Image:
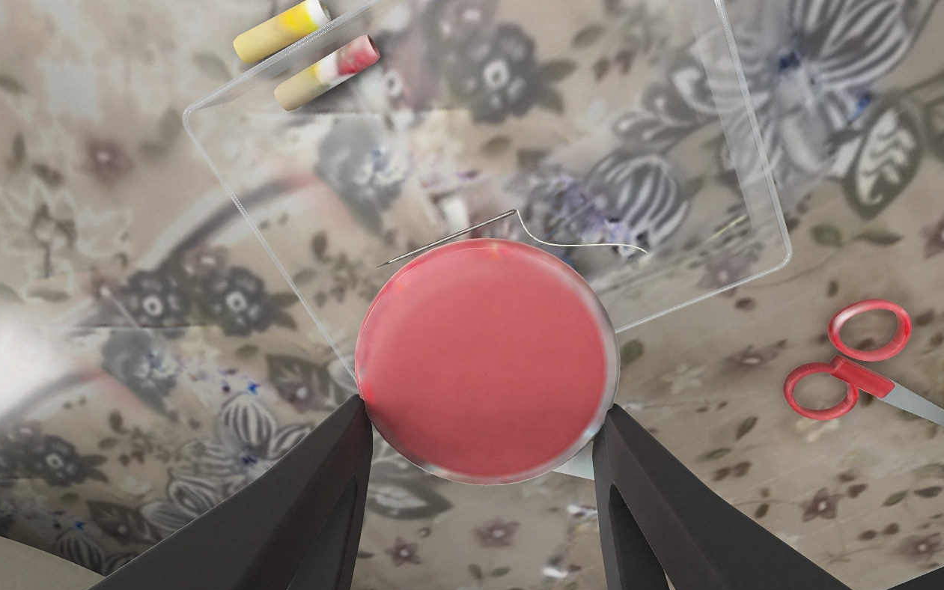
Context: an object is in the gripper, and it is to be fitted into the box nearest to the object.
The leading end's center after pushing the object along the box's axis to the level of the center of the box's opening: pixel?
(488, 302)
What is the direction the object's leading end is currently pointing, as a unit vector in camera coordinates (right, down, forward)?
[0.04, -0.30, 0.95]
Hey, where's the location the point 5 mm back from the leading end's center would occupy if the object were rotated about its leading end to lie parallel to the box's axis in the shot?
(486, 376)
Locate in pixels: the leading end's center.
(486, 362)
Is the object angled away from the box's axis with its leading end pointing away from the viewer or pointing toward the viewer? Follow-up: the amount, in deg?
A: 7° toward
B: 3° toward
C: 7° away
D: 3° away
C
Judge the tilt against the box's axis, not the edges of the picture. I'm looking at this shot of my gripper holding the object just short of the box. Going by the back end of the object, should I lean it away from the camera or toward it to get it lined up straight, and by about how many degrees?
Away from the camera, 7°
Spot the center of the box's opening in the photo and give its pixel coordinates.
(495, 191)
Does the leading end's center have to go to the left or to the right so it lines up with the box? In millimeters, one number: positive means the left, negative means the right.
-1
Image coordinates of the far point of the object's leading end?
(484, 471)
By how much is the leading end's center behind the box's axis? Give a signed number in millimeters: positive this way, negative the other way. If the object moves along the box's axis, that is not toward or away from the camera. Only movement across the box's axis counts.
26
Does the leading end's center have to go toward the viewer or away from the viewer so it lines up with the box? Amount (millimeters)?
toward, 26 mm
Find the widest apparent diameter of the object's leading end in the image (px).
254 px
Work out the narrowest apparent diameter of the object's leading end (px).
233 px
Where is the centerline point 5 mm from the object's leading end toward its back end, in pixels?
(486, 373)
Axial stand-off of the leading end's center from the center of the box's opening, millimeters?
Unclear when looking along the axis: roughly 22 to 35 mm. A look from the side would help.
